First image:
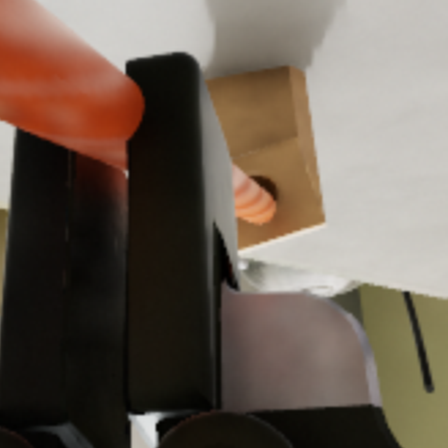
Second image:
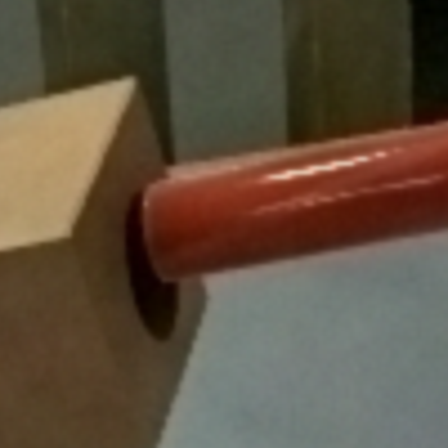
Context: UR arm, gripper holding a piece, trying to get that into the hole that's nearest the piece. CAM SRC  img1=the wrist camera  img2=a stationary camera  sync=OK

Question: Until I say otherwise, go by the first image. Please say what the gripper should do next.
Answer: Shift the piece 2.0 mm to the left and 3.1 mm toward the top of the picture. Then slide it straight in.
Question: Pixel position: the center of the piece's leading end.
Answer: (259, 207)
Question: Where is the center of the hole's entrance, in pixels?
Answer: (251, 195)
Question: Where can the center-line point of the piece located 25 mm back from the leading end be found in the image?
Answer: (249, 201)
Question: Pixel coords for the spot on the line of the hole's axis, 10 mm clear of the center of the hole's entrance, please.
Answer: (248, 193)
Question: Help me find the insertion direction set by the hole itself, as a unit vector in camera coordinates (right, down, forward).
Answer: [0.21, 0.09, 0.97]
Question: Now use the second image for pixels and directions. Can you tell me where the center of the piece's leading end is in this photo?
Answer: (157, 233)
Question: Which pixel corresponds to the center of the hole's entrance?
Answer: (152, 266)
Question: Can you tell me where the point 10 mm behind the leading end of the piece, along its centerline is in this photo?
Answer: (270, 211)
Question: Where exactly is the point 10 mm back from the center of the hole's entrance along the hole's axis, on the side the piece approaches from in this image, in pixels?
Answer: (262, 245)
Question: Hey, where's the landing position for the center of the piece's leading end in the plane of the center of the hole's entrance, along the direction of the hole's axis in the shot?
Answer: (138, 237)
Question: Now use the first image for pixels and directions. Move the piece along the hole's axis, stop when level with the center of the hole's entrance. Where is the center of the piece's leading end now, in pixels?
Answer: (259, 207)
